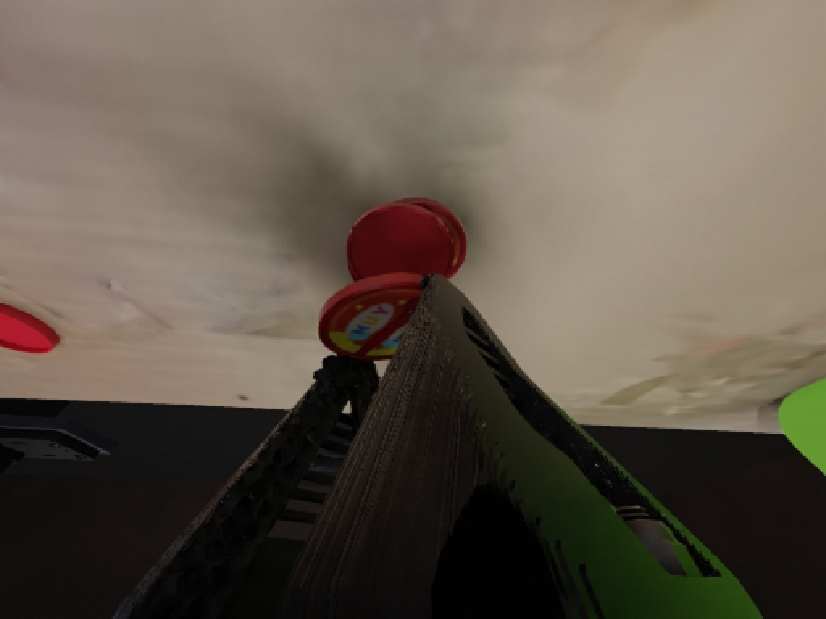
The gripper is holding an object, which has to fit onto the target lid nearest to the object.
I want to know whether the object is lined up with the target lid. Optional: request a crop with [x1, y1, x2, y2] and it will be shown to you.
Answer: [260, 110, 550, 400]
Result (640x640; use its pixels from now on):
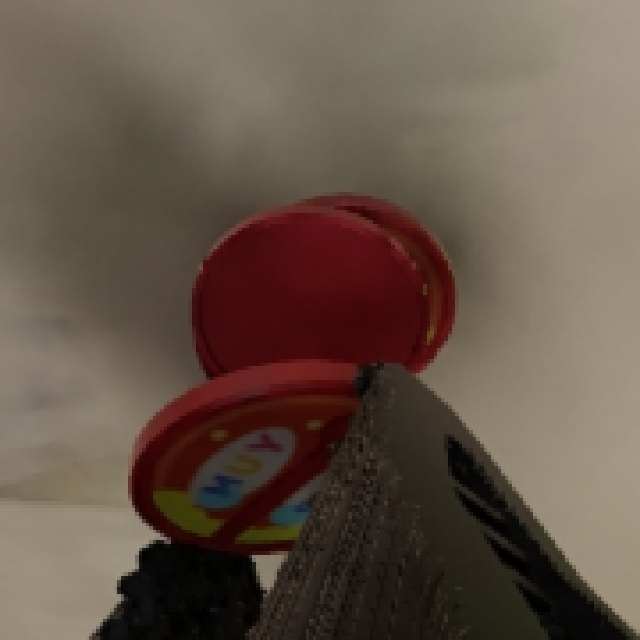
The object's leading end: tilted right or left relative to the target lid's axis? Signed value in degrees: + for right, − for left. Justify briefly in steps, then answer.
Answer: Leading end at [286, 465]
10 mm back along its center line: [296, 517]
If it were straight, that would be at [281, 511]
The difference has a component of 14.8 px right
At about 6.4 px/mm, that's 14.8 / 6.4 = 2.3 mm
Its back end leans asin(2.3 / 10) = 13° that way, so its leading end points left
Answer: -13
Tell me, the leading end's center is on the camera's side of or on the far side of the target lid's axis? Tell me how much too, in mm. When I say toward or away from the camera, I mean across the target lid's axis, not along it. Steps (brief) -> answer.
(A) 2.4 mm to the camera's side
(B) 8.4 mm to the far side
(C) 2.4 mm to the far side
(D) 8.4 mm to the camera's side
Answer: Leading end at [286, 465], target lid at [310, 329]
Gap along the axis ≈ 37.4 mm
Pushed straight on, it lands at [300, 337]
Its miss has a component of 9.4 px away from the camera
Scale that way ≈ 3.97 px/mm
Offset = 9.4 / 3.97 = 2.4 mm
Answer: C
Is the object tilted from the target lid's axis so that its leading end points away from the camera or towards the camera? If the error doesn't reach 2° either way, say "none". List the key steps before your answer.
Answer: Leading end at [286, 465]
10 mm back along its center line: [296, 517]
If it were straight, that would be at [281, 511]
The difference has a component of 6.2 px away from the camera
At about 4.01 px/mm, that's 6.2 / 4.01 = 1.5 mm
Its back end leans asin(1.5 / 10) = 9° that way, so its leading end points towards the camera
Answer: Towards
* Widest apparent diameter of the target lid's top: 238 px
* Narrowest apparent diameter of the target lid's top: 201 px
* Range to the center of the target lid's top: 12.6 cm
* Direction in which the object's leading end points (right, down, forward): [-0.20, -0.80, 0.57]
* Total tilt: 16°
